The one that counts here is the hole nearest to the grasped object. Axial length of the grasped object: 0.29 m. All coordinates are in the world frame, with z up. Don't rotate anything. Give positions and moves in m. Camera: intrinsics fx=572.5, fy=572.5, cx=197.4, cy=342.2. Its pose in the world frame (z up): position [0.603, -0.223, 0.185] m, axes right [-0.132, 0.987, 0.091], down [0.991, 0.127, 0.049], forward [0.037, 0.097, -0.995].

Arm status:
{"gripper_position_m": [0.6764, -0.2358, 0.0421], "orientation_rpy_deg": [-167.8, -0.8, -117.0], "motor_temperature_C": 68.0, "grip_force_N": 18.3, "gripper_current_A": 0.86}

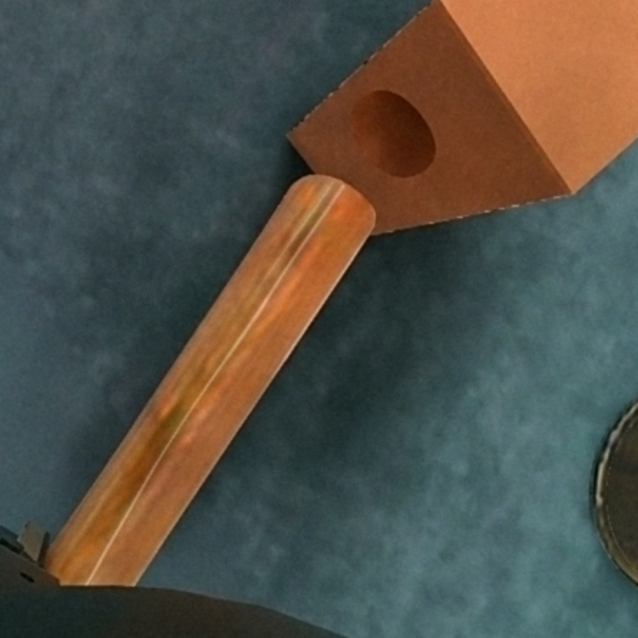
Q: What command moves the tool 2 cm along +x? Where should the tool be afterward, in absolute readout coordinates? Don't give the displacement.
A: [0.6964, -0.2358, 0.0421]

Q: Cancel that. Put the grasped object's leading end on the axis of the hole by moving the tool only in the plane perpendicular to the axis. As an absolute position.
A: [0.6743, -0.2382, 0.0460]
